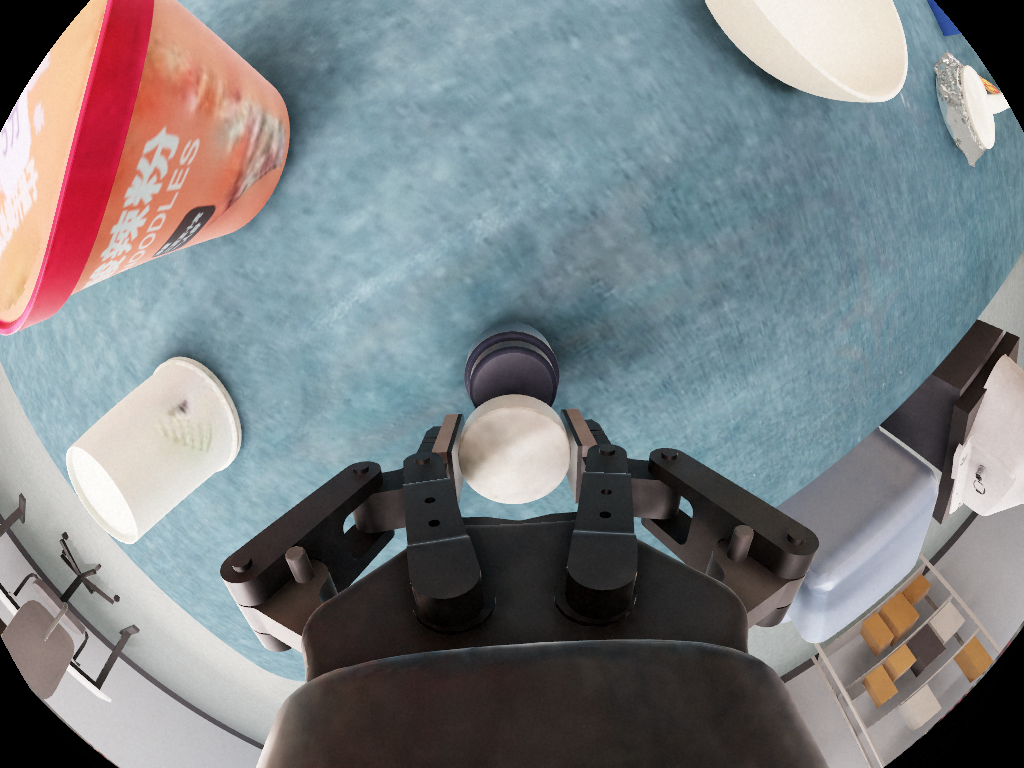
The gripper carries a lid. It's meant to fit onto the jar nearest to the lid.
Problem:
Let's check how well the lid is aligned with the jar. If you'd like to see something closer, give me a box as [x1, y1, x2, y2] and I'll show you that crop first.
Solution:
[370, 350, 650, 630]
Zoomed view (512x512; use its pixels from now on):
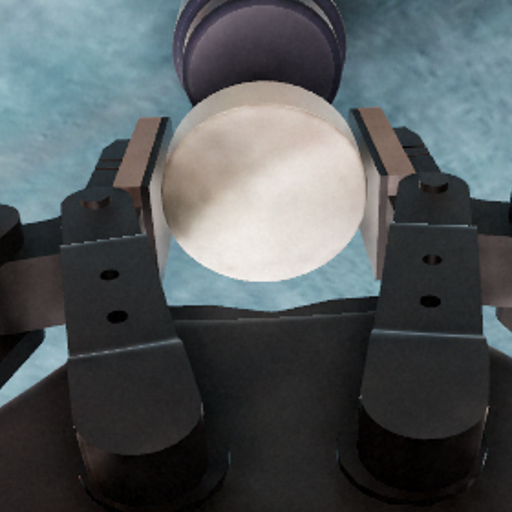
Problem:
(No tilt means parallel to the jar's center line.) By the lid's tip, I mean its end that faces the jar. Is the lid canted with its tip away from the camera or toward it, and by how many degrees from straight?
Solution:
Tip away from the camera, 3°
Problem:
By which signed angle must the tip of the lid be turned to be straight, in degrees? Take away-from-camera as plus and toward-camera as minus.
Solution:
-3°
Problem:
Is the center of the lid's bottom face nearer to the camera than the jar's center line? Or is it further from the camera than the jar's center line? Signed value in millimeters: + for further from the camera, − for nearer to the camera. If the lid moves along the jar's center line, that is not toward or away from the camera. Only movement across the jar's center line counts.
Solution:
16.6
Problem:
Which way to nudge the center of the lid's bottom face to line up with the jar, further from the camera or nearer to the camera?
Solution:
nearer
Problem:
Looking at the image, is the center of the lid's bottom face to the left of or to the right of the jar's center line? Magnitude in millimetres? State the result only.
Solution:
2.2 mm left
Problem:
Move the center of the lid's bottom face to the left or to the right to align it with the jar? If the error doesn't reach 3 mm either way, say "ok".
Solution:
ok
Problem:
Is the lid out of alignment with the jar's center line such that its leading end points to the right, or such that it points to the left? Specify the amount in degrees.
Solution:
1° right
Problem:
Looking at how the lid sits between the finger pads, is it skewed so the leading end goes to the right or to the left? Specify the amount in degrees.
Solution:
0°
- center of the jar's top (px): (262, 74)
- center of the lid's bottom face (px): (262, 169)
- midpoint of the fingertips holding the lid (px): (262, 162)
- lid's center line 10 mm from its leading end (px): (264, 194)
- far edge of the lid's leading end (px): (271, 248)
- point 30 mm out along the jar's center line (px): (271, 143)
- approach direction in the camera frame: [-0.05, -0.38, 0.92]
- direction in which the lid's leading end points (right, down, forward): [-0.03, -0.34, 0.94]
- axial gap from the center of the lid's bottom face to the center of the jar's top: 11.1 mm
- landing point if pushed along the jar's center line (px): (260, 144)
